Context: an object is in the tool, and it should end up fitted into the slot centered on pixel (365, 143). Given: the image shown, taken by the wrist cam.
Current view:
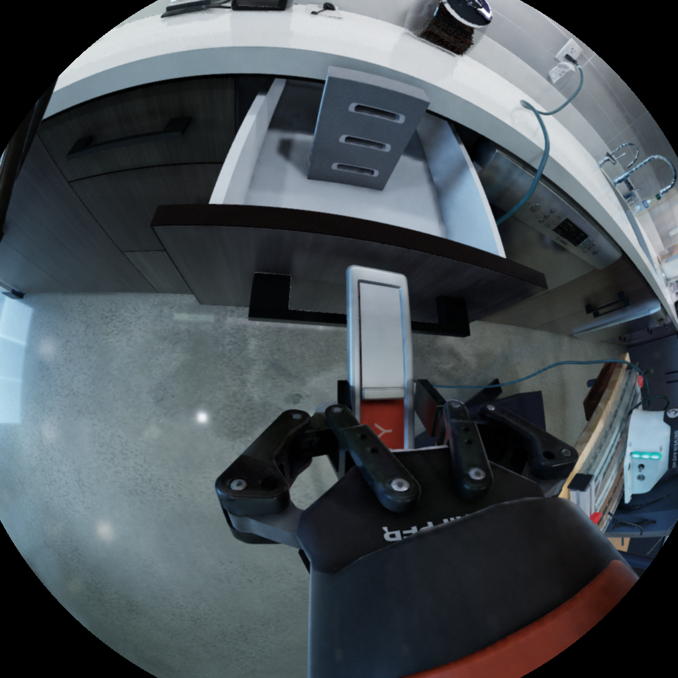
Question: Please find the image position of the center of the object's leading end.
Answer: [377, 269]
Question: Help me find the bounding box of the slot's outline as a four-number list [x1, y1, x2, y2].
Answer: [344, 136, 386, 149]
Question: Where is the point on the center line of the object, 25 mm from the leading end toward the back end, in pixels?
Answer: [379, 302]
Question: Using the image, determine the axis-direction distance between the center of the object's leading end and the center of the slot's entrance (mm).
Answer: 187
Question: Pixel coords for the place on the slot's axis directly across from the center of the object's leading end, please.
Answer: [378, 283]
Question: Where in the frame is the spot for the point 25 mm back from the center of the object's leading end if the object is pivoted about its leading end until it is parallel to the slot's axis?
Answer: [379, 302]
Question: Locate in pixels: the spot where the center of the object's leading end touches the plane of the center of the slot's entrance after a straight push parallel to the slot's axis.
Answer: [364, 126]
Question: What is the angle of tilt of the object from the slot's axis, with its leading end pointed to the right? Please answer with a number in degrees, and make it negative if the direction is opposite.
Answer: 0
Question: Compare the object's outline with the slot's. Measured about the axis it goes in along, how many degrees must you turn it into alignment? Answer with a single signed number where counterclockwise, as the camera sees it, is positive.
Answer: +7 degrees
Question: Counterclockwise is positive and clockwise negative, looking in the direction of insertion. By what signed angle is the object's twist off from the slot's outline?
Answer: -7°
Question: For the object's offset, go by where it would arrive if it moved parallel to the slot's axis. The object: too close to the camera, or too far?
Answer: Too close
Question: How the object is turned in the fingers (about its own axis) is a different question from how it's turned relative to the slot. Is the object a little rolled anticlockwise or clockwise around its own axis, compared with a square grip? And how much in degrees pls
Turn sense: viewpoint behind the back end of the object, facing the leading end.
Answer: 17 degrees clockwise
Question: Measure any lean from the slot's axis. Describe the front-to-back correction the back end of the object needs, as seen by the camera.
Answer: Leaning toward the camera
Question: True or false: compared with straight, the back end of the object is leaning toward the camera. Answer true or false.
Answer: false
